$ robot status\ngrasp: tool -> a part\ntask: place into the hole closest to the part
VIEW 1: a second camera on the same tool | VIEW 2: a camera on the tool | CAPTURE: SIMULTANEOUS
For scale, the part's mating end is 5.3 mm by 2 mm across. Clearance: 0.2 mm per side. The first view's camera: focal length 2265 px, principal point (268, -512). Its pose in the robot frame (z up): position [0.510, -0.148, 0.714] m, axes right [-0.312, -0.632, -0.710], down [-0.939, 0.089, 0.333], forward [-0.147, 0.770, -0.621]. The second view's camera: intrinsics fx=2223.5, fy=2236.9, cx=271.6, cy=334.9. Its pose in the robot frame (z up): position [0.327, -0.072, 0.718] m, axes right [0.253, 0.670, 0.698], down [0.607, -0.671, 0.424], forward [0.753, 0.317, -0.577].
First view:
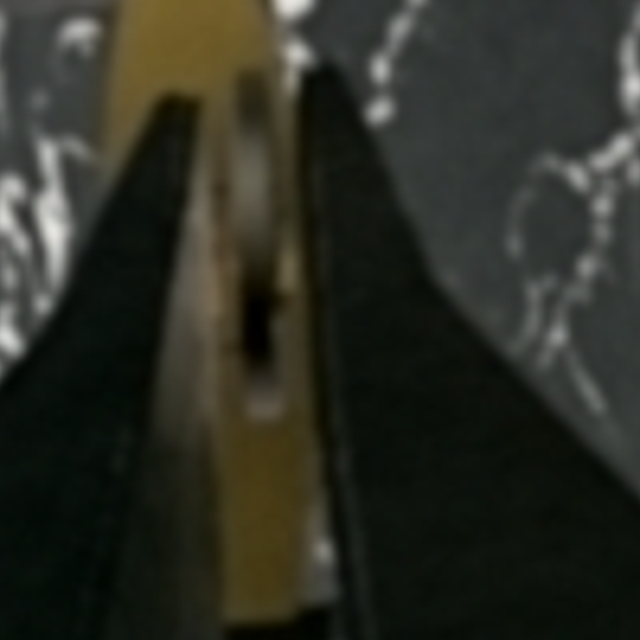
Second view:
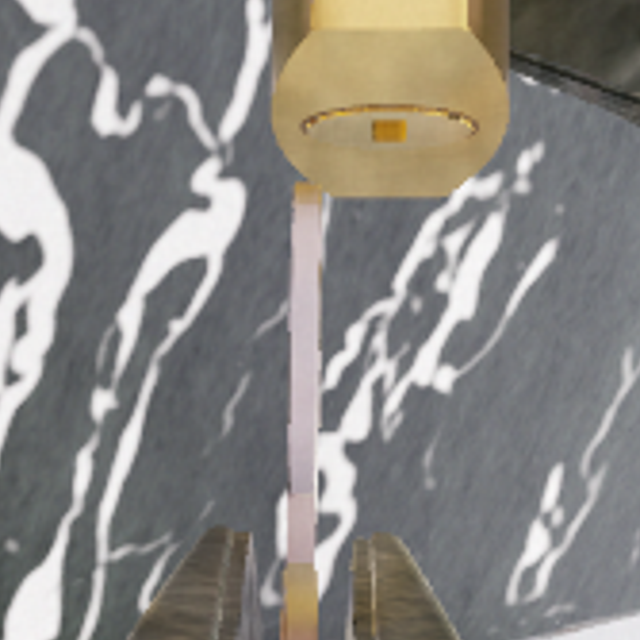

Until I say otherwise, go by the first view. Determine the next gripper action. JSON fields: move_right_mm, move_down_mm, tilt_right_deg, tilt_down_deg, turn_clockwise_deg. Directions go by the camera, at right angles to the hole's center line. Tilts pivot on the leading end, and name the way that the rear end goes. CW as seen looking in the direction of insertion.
{"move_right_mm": -5.4, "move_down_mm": 0.4, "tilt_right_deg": -1, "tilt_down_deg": -1, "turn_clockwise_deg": -1}
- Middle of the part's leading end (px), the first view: (279, 261)
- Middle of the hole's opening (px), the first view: (208, 269)
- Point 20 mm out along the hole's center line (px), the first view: (185, 253)
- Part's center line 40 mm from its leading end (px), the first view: (252, 239)
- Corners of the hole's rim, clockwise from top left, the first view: (189, 226), (221, 223), (228, 312), (196, 315)
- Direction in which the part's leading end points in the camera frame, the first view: [0.04, 0.35, 0.94]
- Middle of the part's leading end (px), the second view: (307, 184)
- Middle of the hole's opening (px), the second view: (389, 130)
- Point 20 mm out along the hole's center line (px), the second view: (388, 432)
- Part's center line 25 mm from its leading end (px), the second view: (300, 565)
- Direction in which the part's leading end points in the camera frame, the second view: [0.02, -0.99, 0.15]
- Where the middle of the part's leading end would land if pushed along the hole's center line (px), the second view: (308, 130)
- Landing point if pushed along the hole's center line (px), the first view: (281, 263)

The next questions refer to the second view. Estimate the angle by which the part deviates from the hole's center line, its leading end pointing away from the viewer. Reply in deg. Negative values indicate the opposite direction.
+1
